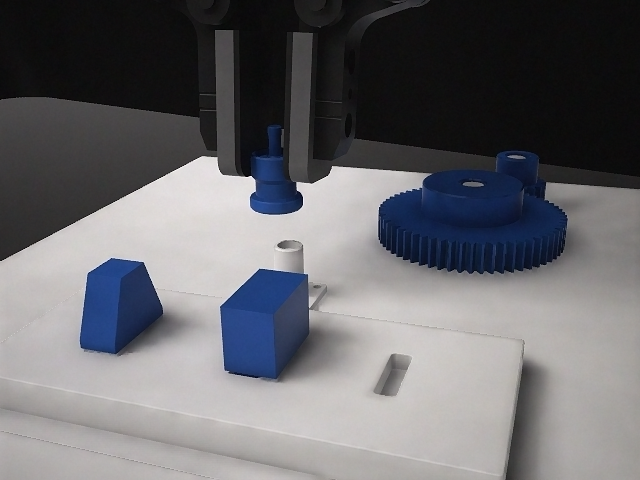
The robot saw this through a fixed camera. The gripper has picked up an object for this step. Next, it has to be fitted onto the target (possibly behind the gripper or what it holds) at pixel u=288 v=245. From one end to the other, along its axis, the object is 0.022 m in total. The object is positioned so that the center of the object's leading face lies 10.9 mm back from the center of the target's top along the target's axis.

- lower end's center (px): (276, 206)
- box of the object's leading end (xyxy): [250, 198, 302, 215]
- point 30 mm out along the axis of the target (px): (285, 139)
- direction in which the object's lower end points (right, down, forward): [0.00, 0.94, 0.35]
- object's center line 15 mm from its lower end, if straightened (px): (274, 153)
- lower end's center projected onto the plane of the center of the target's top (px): (277, 243)
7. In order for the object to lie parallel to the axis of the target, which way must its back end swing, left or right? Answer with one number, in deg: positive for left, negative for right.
1
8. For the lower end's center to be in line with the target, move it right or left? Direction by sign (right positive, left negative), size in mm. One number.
2.9
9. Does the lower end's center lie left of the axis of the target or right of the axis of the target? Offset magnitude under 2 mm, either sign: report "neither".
left
